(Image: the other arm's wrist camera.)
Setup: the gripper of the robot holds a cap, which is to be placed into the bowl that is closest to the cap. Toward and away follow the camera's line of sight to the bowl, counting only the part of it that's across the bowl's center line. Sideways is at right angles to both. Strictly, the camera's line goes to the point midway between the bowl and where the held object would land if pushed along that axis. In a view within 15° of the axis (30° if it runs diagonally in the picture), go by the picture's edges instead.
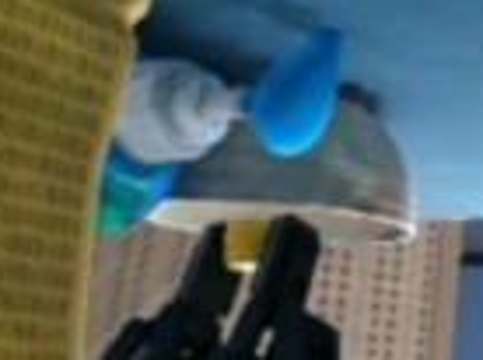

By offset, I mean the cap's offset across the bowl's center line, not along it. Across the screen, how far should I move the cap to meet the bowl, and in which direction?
5 mm to the right
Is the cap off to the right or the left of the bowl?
It's off to the left.
